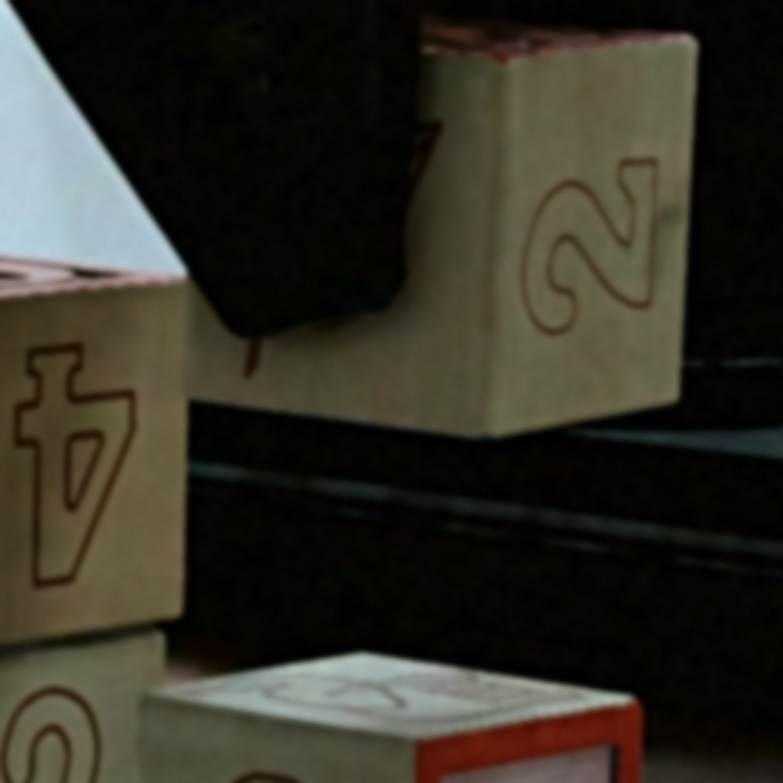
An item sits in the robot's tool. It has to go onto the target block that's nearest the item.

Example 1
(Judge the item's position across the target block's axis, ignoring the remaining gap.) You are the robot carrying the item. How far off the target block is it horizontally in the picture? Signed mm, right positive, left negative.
+3 mm
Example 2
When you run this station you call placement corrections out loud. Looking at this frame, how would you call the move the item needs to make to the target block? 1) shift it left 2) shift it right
1
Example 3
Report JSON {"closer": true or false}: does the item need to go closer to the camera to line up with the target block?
{"closer": false}
